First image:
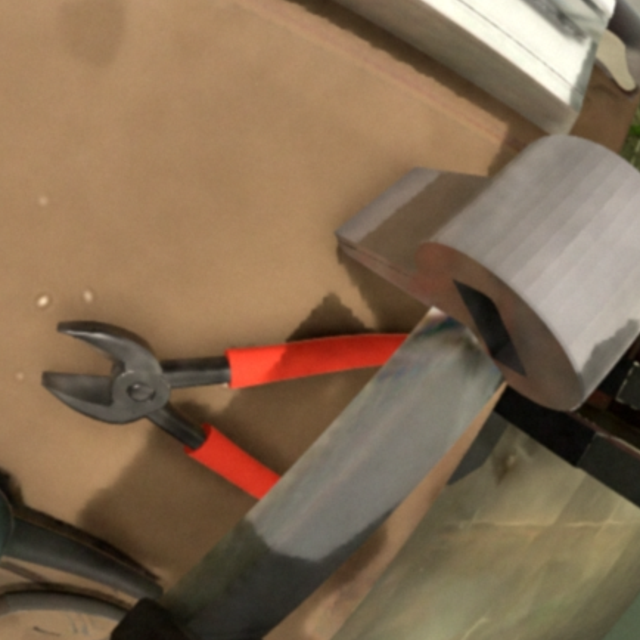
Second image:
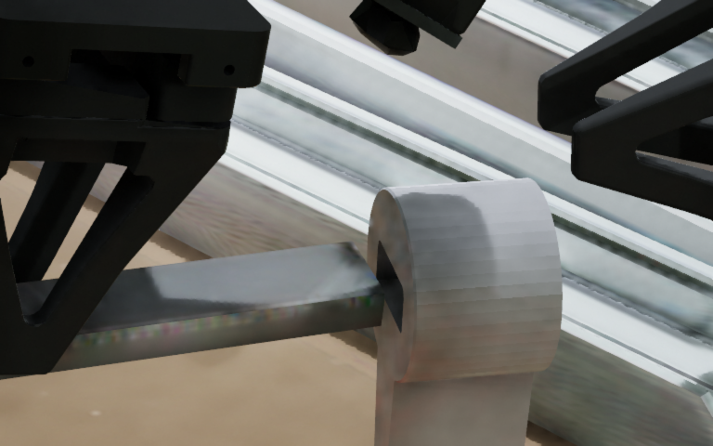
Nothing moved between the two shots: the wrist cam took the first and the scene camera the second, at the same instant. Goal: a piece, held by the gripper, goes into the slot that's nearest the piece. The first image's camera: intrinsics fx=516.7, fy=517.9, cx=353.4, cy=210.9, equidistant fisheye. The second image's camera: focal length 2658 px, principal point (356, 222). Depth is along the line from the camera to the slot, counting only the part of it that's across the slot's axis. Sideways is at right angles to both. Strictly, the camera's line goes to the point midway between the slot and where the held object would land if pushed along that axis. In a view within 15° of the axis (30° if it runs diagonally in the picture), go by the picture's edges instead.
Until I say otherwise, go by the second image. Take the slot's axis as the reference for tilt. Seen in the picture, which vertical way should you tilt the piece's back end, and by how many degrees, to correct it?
Up, 3°
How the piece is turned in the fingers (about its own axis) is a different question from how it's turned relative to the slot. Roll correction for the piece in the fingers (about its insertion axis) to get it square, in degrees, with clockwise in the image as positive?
-9°
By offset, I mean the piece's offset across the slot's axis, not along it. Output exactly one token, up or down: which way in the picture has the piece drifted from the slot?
up
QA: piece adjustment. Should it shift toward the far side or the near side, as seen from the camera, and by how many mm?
Near side, 1.0 mm
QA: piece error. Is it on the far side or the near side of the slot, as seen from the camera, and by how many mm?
Far side, 1.0 mm
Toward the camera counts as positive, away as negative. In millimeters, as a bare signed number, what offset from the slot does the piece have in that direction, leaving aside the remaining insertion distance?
-1.0
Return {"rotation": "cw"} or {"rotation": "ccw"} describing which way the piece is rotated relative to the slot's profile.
{"rotation": "cw"}
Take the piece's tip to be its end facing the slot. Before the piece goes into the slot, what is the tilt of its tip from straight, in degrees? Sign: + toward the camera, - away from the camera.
-9°
